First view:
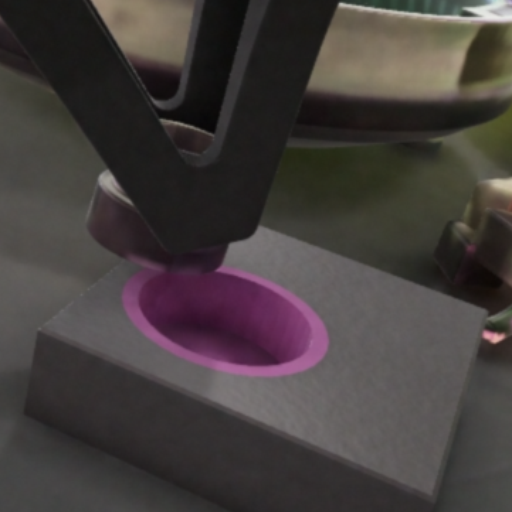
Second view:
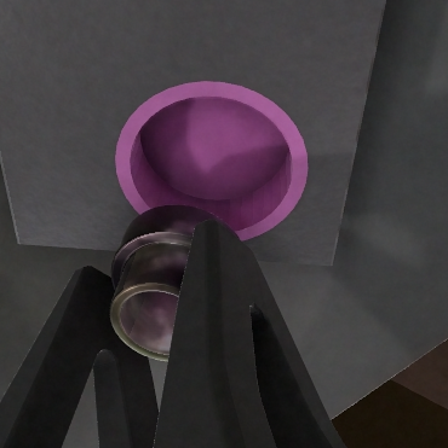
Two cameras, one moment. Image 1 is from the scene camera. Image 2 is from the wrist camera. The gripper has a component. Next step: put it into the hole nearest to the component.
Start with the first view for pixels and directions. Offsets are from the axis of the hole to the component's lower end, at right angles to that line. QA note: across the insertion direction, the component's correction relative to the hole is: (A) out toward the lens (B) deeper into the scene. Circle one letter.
A
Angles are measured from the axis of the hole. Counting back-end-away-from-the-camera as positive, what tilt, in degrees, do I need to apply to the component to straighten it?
-5 degrees
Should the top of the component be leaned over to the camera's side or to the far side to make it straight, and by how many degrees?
To the camera's side, 5 degrees.
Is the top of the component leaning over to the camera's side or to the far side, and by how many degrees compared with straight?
To the far side, 5 degrees.
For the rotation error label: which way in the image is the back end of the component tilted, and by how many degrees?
Right, 4°
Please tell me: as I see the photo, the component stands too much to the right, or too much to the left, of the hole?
Too much to the left
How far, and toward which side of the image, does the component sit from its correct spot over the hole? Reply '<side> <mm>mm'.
left 14.8mm
